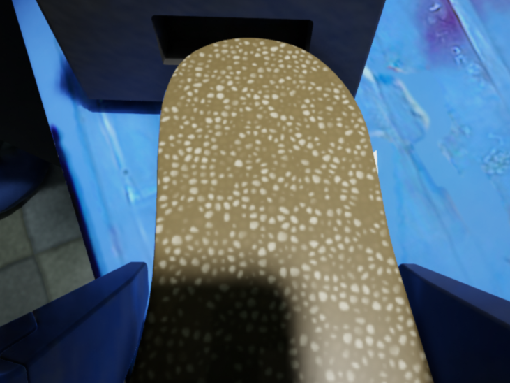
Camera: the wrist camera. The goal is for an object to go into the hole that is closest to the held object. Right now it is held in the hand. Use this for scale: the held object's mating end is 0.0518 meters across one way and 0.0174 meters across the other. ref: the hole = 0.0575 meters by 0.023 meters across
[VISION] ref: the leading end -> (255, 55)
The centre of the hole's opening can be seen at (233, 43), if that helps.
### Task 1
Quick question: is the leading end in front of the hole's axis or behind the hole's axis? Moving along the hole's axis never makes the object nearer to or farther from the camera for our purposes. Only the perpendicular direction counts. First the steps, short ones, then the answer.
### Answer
Leading end at (255, 55), hole at (233, 43)
Gap along the axis ≈ 3.2 mm
Pushed straight in, it lands at (256, 49)
Its miss has a component of 3.6 px away from the viewer
Scale that way ≈ 2.11 px/mm
Offset = 3.6 / 2.11 = 1.7 mm
Answer: Behind
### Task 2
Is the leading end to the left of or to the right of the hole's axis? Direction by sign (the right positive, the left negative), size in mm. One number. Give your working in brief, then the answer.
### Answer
Leading end at (255, 55), hole at (233, 43)
Gap along the axis ≈ 3.2 mm
Pushed straight in, it lands at (256, 49)
Its miss has a component of 23.2 px to the right
Scale that way ≈ 2.65 px/mm
Offset = 23.2 / 2.65 = 8.8 mm
Answer: 8.8
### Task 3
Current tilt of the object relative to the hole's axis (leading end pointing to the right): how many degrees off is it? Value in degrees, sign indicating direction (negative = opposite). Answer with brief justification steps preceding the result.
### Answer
Leading end at (255, 55)
50 mm back along its center line: (253, 167)
If it were straight, that would be at (249, 167)
The difference has a component of 4.0 px to the right
At about 3.2 px/mm, that's 4.0 / 3.2 = 1.2 mm
Its tail end leans asin(1.2 / 50) = 1° that way, so its leading end points to the left
Answer: -1
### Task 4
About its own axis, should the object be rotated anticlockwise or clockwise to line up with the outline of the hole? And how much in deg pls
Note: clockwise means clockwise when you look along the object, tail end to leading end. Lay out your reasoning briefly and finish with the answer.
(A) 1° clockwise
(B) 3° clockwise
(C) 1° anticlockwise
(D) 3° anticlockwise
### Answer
Across its leading end, its midline runs from (229, 54) to (282, 57)
Matched to the hole, that would run from (229, 55) to (282, 55)
So it's rolled about 3° clockwise
Answer: D
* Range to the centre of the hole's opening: 15.9 cm
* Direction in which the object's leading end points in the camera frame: [0.02, -0.86, 0.51]
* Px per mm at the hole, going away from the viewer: 2.1
